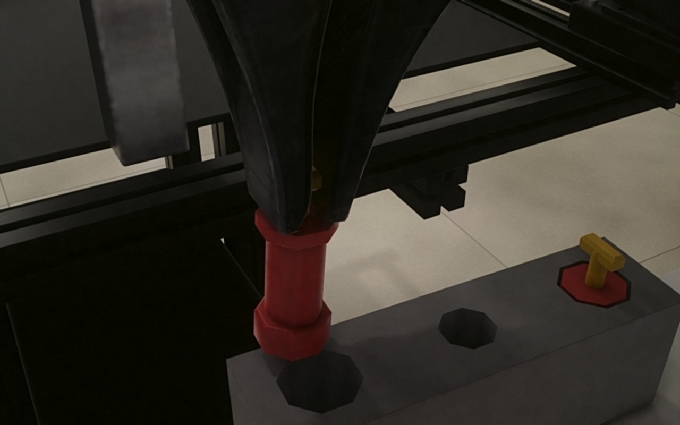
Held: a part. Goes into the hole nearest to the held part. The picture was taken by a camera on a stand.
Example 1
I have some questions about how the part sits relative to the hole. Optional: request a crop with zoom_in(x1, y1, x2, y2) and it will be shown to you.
zoom_in(130, 125, 430, 425)
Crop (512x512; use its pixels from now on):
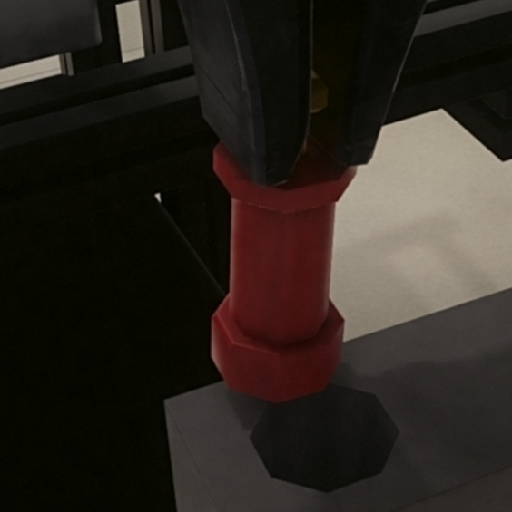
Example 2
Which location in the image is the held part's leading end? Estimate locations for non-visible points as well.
[276, 362]
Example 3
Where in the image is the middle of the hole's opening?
[324, 434]
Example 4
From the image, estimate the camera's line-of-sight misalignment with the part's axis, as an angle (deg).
48
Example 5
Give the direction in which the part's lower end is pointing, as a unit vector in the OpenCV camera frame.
[-0.07, 0.84, 0.53]
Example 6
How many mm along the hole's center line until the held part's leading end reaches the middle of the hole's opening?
5.2 mm
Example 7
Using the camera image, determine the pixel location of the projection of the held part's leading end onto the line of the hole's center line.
[324, 410]
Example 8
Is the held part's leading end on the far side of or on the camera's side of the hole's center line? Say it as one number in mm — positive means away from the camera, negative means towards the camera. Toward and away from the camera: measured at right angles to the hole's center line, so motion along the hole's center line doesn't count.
10.9
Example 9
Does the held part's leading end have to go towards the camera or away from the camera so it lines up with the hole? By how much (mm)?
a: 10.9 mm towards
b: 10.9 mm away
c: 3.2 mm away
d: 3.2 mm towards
a
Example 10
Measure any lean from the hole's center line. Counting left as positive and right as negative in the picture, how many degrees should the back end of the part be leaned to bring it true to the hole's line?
4°
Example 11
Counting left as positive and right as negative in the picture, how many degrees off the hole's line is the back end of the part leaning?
-4°
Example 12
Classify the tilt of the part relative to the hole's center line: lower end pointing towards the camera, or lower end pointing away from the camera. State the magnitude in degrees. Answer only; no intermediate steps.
1° towards
